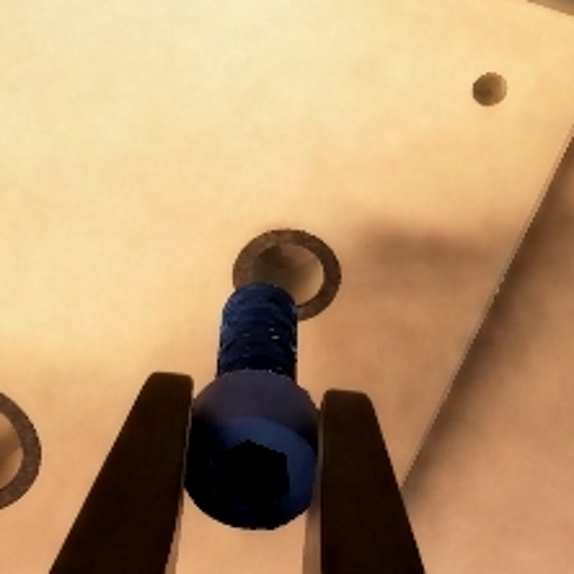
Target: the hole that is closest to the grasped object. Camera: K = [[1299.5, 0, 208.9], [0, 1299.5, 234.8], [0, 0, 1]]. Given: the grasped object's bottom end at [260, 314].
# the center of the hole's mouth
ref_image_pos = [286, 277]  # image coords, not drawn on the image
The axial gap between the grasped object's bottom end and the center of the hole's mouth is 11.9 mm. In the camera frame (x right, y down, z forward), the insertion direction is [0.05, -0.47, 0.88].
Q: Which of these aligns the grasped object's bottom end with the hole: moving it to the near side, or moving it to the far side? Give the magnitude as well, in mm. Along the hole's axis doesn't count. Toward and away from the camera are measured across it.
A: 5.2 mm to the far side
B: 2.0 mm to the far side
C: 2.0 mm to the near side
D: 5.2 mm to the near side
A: B
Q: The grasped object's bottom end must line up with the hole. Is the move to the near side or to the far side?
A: far side
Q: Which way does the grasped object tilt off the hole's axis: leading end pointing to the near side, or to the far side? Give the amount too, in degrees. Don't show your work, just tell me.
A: near side, 0.5 degrees
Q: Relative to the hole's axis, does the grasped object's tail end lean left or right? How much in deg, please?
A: left, 0.6 degrees
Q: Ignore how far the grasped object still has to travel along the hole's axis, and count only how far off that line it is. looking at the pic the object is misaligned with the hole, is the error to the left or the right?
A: to the left
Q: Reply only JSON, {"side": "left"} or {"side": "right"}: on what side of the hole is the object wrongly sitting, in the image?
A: {"side": "left"}
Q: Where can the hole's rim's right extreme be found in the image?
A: [324, 277]
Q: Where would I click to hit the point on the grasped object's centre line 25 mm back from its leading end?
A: [253, 458]
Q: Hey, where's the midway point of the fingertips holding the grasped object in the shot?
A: [242, 396]
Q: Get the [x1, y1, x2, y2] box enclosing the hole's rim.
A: [248, 244, 324, 309]
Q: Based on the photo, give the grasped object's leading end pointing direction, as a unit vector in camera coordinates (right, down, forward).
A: [0.06, -0.47, 0.88]
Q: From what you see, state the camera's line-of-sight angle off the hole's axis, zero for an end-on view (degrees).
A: 29.6 degrees
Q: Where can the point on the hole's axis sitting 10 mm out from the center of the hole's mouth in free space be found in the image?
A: [286, 322]
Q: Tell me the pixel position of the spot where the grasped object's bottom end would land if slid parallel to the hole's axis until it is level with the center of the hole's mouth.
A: [261, 261]
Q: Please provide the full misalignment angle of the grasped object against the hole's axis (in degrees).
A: 0.7 degrees
